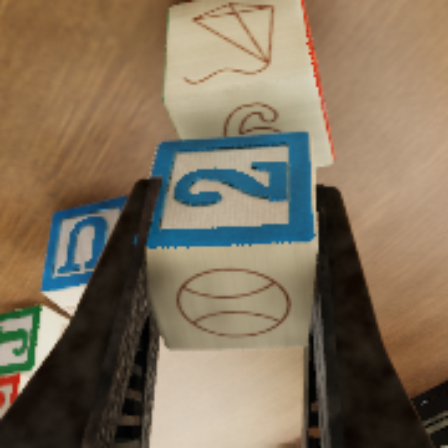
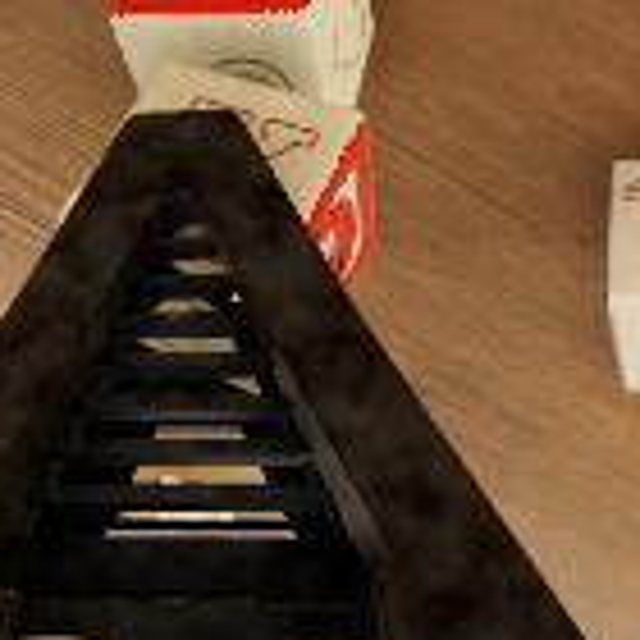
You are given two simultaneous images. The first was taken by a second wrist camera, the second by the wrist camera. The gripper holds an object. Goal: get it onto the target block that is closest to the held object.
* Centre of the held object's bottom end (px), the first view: (242, 191)
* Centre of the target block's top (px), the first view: (254, 137)
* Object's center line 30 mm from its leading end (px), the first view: (233, 304)
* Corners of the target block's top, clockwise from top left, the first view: (160, 101), (316, 71), (336, 166), (202, 190)
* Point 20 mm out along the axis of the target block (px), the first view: (260, 219)
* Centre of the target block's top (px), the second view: (226, 91)
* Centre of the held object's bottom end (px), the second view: (275, 149)
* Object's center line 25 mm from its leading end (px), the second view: (192, 289)
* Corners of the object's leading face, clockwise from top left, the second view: (164, 52), (371, 108), (379, 239), (203, 180)
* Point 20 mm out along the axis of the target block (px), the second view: (188, 196)
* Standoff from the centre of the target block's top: 6.8 mm
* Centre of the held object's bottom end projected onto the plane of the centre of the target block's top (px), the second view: (286, 115)
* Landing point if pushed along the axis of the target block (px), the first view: (241, 165)

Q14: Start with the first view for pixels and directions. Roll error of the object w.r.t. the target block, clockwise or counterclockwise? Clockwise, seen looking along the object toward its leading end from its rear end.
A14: Clockwise

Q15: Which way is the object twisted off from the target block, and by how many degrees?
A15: Clockwise, 6°

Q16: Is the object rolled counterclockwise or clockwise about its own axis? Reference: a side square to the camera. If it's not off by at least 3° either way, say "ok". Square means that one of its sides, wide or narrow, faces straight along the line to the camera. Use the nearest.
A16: Counterclockwise

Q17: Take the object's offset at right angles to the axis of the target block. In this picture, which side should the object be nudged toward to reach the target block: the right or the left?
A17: It should be nudged toward the right.

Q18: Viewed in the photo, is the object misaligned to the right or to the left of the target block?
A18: Left

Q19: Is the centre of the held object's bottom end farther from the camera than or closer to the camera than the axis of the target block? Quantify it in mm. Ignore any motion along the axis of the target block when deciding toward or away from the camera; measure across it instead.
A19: Farther, 9.0 mm

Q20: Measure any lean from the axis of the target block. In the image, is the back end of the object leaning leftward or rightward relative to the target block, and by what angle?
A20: Leftward, 5°

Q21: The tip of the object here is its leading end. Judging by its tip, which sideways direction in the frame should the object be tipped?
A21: Left

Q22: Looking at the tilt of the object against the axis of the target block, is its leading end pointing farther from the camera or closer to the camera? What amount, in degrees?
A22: Farther, 13°

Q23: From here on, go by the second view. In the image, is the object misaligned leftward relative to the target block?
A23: No

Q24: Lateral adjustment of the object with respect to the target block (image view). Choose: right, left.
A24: Left
